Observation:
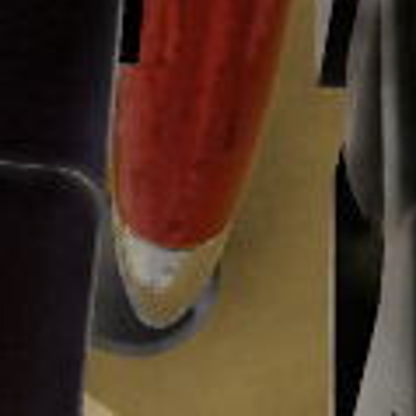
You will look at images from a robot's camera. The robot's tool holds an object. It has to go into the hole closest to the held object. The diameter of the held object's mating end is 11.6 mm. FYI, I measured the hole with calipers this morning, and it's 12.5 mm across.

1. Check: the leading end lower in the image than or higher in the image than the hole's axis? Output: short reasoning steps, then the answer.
Leading end at (157, 311), hole at (135, 272)
Gap along the axis ≈ 1.3 mm
Pushed straight in, it lands at (157, 315)
Its miss has a component of 42.4 px down in the image
Scale that way ≈ 11.59 px/mm
Offset = 42.4 / 11.59 = 3.7 mm
Answer: lower
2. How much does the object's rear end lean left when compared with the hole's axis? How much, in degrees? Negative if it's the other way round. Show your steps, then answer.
Leading end at (157, 311)
30 mm back along its center line: (193, 78)
If it were straight, that would be at (167, 210)
The difference has a component of 25.8 px right
At about 13.31 px/mm, that's 25.8 / 13.31 = 1.9 mm
Its rear end leans asin(1.9 / 30) = 4° that way, so its leading end points left
Answer: -4
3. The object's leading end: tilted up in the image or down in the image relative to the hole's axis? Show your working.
Leading end at (157, 311)
30 mm back along its center line: (193, 78)
If it were straight, that would be at (167, 210)
The difference has a component of 141.1 px up in the image
At about 12.81 px/mm, that's 141.1 / 12.81 = 11.0 mm
Its rear end leans asin(11.0 / 30) = 22° that way, so its leading end points down in the image
Answer: down
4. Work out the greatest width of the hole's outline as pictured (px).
146
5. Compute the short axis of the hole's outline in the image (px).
143
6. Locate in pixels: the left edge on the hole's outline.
(62, 271)
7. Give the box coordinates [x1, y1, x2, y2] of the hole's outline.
[62, 201, 208, 345]
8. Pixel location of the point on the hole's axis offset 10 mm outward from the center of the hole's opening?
(137, 240)
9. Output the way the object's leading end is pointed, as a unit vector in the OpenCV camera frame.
[-0.10, 0.73, 0.67]
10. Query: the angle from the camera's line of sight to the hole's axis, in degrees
15
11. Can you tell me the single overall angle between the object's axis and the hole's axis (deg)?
22
